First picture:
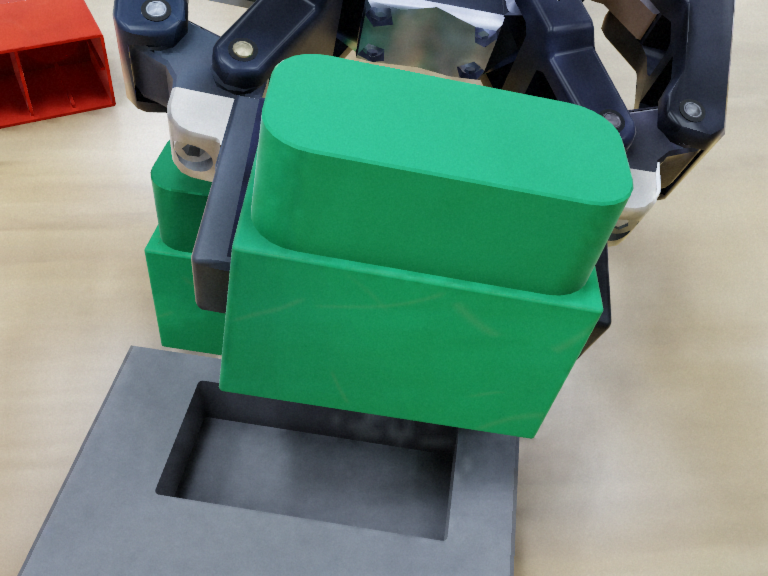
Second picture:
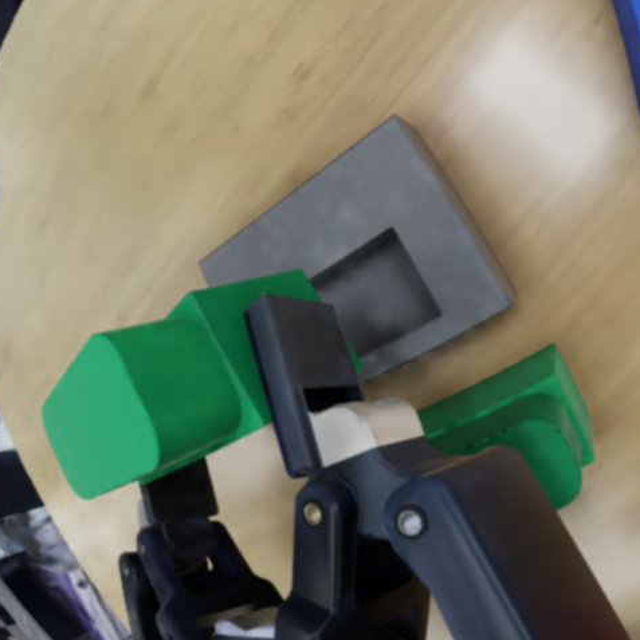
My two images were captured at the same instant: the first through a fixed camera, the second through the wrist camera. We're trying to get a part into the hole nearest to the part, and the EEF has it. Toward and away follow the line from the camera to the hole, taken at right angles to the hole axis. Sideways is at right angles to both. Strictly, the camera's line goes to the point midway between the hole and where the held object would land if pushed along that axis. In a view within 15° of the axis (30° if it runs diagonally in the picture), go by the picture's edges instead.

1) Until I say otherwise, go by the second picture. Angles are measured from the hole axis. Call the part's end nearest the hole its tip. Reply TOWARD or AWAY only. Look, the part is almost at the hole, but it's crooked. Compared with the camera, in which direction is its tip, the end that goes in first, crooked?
TOWARD
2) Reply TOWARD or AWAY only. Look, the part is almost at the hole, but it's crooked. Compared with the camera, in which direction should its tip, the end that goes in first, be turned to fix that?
AWAY
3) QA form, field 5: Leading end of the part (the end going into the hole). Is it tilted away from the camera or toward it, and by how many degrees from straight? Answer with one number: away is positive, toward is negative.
-8°
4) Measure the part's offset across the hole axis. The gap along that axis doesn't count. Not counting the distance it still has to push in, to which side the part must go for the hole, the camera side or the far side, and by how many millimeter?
To the camera side, 13.1 mm.
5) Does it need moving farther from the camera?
No.
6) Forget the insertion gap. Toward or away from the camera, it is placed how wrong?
Too far away from the camera
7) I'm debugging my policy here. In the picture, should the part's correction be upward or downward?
Upward
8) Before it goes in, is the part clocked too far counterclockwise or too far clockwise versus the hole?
counterclockwise
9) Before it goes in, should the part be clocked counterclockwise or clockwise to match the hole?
clockwise
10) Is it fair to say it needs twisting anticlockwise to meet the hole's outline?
No
